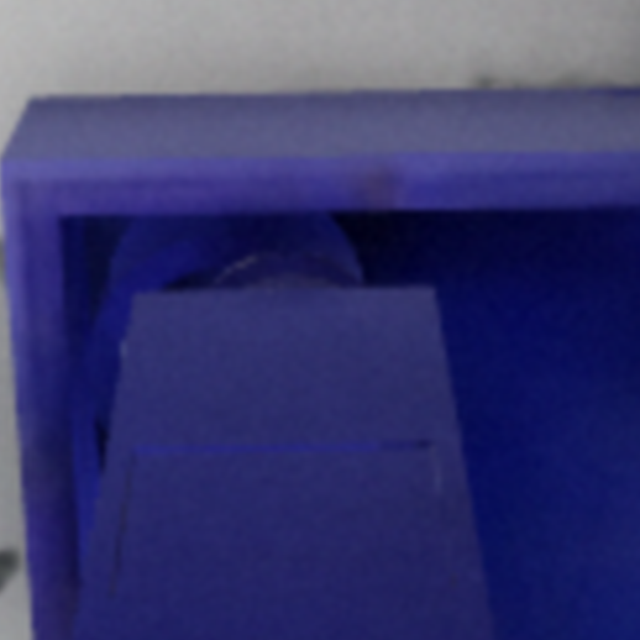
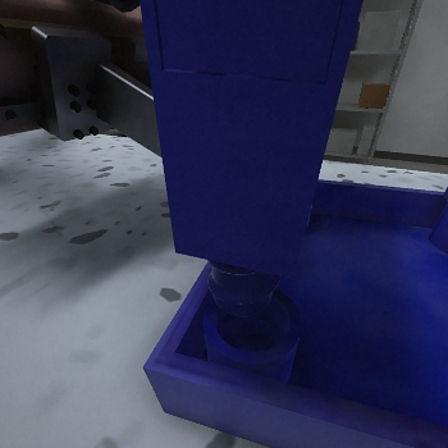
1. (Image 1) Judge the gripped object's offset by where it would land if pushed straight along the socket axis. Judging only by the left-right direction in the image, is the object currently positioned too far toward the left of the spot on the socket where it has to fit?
No

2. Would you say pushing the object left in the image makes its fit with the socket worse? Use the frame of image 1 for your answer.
No

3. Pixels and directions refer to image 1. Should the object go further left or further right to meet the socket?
left

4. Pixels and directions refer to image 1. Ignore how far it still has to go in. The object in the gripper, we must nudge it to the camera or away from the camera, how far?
Away from the camera, 5.9 mm.

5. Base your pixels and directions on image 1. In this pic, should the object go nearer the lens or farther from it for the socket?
Farther

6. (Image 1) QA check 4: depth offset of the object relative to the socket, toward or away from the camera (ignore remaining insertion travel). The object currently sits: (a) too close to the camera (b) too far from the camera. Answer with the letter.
a

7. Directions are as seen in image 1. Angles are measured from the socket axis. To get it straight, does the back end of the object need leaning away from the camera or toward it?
Toward the camera

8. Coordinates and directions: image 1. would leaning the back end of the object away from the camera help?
no
